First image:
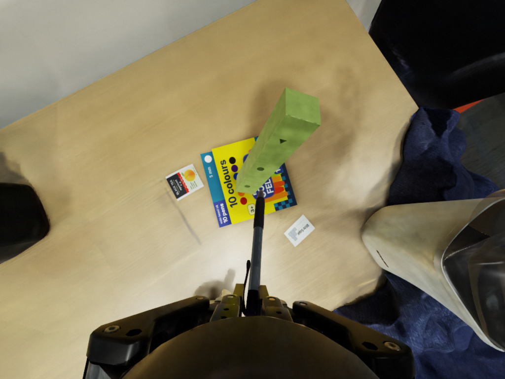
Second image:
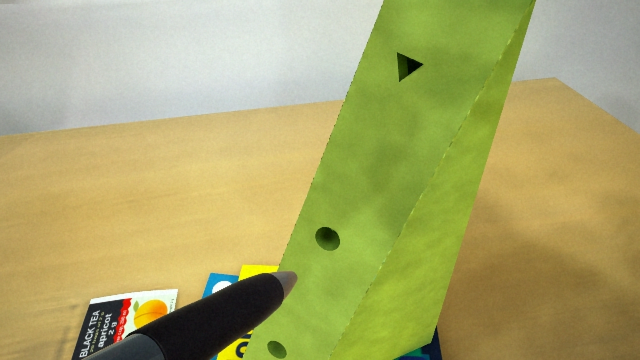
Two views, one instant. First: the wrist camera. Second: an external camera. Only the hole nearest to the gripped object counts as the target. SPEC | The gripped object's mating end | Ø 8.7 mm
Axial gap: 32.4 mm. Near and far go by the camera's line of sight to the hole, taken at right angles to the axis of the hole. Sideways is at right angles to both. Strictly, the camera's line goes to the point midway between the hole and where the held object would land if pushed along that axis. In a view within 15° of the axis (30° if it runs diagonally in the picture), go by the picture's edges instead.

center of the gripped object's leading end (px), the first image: (261, 190)
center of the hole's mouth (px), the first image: (260, 169)
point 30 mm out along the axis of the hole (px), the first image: (259, 190)
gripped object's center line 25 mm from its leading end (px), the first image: (259, 206)
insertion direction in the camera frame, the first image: [0.06, -0.93, 0.37]
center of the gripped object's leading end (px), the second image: (291, 277)
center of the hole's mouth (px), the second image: (327, 239)
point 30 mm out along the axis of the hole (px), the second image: (288, 286)
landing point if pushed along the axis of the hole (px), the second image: (333, 226)
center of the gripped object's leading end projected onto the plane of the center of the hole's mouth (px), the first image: (262, 167)
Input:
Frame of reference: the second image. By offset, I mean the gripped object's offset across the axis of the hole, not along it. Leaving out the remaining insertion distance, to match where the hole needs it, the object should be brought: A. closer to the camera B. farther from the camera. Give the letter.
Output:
B
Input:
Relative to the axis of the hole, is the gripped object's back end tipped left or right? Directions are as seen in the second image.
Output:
left
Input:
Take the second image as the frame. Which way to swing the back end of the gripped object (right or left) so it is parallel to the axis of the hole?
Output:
right
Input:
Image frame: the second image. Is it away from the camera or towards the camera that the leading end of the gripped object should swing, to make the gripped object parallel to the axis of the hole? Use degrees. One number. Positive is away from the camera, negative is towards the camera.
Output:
-15
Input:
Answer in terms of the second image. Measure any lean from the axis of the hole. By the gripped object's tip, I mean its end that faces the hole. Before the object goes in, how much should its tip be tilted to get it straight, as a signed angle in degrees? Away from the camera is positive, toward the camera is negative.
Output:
-15°
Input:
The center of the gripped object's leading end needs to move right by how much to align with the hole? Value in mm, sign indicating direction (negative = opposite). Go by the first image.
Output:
-2.1
